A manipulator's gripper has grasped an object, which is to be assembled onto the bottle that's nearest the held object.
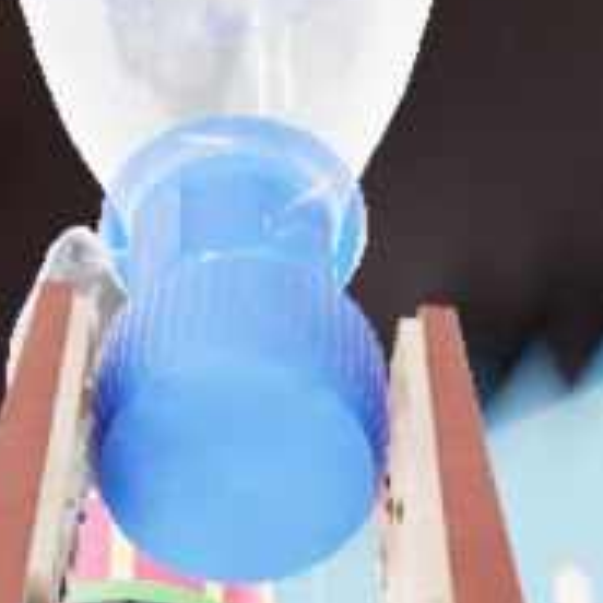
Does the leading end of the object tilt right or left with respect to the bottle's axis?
Right
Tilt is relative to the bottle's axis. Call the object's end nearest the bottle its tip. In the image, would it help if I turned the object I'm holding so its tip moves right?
No
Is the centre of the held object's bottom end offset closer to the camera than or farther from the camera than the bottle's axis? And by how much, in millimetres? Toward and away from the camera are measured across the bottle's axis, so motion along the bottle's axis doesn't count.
Closer, 3.0 mm
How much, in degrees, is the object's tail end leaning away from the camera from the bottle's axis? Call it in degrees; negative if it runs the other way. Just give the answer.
-6.8
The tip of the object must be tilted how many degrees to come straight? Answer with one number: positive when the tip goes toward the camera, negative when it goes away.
+6.8°
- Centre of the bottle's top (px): (236, 322)
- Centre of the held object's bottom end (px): (241, 377)
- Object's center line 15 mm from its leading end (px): (237, 470)
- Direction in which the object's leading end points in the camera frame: [0.02, -0.40, 0.92]
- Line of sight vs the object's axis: 36.4°
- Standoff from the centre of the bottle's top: 12.0 mm
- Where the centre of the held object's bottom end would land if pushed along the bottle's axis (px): (238, 301)
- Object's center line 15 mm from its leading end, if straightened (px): (244, 483)
